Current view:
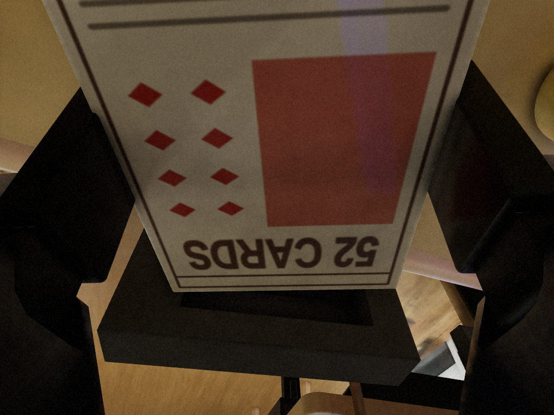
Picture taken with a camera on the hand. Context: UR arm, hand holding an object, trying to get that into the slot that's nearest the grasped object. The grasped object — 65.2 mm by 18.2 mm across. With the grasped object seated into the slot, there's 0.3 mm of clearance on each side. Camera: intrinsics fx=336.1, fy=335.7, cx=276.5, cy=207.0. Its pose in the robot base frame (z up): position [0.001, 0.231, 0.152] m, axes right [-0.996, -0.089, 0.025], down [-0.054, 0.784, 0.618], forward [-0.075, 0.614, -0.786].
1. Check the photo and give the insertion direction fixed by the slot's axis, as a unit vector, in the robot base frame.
[0.10, 1.00, 0.00]
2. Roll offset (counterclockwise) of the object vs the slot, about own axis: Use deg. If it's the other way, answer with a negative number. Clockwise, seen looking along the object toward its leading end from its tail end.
-0.9
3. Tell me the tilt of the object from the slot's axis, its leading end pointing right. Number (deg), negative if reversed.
+12.0
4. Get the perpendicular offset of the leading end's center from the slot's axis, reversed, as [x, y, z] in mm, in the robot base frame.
[-1.4, 0.1, -2.5]
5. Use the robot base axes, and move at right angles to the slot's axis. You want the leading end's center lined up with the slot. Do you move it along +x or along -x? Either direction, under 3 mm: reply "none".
none
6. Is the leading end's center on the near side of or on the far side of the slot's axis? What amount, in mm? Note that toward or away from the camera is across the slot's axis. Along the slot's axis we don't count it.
2.7 mm to the near side
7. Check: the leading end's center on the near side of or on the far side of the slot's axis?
near side
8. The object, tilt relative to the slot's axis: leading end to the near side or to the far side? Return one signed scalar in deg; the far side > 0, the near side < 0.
+7.4
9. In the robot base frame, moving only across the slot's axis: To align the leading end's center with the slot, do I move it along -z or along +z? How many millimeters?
2.5 mm -z
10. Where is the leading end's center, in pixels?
(283, 266)
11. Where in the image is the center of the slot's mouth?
(277, 292)
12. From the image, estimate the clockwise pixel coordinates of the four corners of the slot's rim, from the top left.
(186, 261), (362, 282), (374, 326), (173, 305)
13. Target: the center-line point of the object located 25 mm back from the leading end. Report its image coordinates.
(279, 206)
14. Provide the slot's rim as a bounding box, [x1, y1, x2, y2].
[173, 261, 374, 326]
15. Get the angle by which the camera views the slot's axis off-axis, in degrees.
39.1
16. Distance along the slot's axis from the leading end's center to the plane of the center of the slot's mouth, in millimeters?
16.2 mm
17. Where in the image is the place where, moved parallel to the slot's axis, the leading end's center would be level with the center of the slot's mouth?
(273, 298)
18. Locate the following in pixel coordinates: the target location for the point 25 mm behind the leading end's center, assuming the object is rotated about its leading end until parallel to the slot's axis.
(301, 203)
